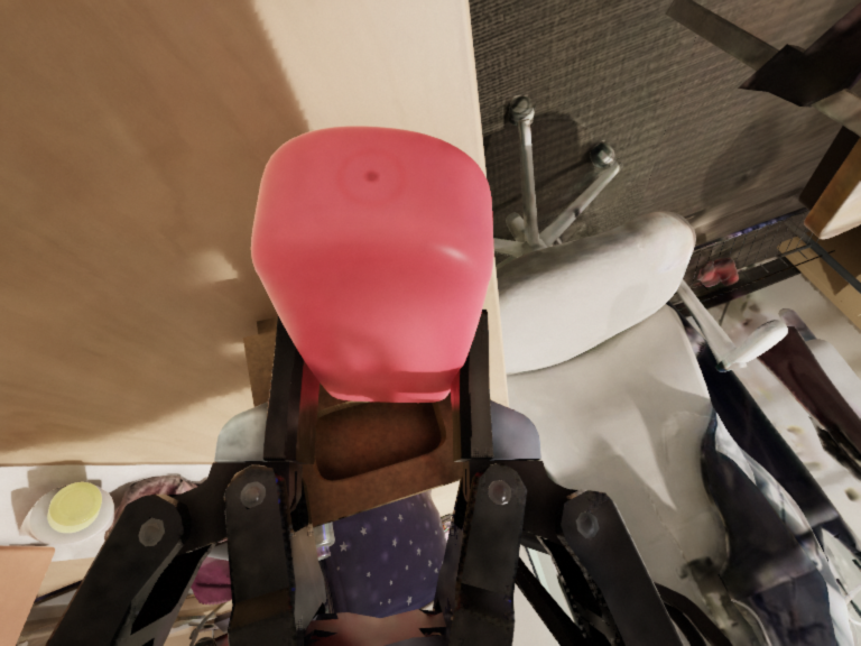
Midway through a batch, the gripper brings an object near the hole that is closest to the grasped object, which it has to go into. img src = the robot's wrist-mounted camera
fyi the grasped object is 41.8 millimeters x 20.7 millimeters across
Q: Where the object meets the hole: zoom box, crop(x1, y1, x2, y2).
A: crop(170, 130, 640, 600)
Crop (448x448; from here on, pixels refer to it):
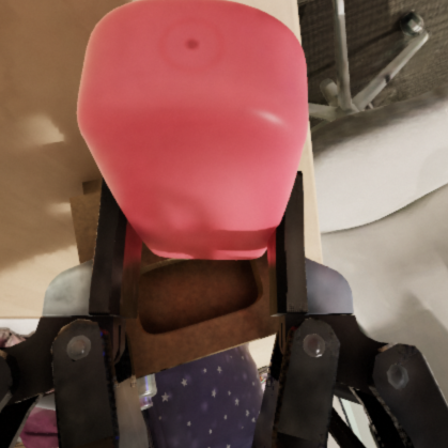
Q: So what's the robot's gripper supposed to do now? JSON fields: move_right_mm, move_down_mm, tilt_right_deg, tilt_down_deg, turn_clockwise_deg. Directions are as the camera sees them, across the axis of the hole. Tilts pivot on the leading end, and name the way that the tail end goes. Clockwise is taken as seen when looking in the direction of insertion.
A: {"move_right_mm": -3.3, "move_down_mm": 19.5, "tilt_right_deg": 3, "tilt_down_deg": -1, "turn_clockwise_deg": -17}
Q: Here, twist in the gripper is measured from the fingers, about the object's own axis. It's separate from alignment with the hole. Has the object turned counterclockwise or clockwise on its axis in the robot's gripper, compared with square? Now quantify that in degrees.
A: 1.1 degrees clockwise
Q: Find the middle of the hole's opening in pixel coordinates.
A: (197, 286)
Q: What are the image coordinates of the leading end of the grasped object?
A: (208, 230)
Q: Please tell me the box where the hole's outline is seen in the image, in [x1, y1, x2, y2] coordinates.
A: [126, 237, 267, 340]
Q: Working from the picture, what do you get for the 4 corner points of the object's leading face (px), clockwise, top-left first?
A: (153, 201), (266, 205), (266, 260), (147, 257)
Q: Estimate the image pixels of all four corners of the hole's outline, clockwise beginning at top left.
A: (126, 270), (248, 237), (267, 302), (139, 340)
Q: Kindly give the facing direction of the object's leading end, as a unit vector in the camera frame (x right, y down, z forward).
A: [-0.07, 0.33, 0.94]
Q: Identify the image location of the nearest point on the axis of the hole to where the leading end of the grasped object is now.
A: (197, 285)
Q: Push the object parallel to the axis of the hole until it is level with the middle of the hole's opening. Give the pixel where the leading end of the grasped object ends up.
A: (208, 232)
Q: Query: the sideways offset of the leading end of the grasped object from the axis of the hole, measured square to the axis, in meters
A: 0.020
